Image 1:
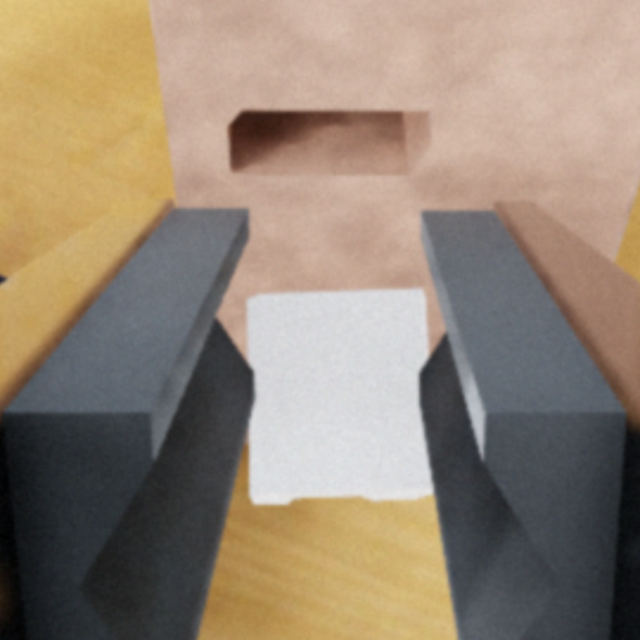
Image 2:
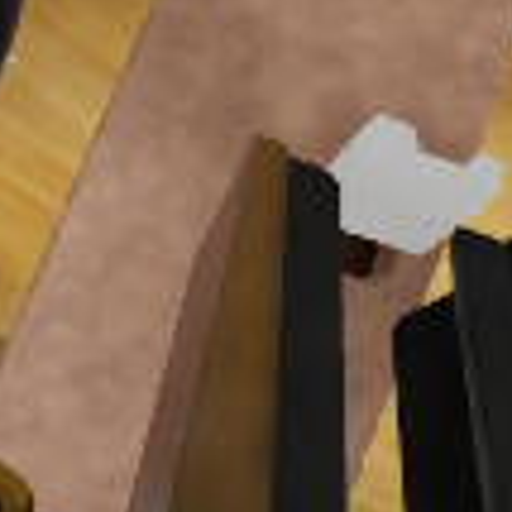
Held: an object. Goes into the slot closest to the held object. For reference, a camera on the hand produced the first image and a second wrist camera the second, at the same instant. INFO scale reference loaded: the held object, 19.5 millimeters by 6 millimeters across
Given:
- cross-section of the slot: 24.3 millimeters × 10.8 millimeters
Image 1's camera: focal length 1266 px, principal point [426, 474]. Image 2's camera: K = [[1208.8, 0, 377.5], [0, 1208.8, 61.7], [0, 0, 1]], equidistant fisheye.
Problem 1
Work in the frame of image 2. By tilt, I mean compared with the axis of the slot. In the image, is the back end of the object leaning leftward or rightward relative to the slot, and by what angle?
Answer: Rightward, 6.5°
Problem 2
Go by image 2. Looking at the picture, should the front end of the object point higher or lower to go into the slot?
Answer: higher
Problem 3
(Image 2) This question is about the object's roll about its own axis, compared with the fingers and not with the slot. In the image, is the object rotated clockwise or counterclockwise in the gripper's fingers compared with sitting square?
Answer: counterclockwise
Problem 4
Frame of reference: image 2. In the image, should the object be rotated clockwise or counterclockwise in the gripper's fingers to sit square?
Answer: clockwise
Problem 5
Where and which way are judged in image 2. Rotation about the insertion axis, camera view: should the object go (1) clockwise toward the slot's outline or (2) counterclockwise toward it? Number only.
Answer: 1
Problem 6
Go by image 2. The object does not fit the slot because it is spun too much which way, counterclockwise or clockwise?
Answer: counterclockwise
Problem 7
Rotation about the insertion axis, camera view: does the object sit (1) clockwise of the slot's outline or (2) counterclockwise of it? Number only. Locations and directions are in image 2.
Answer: 2
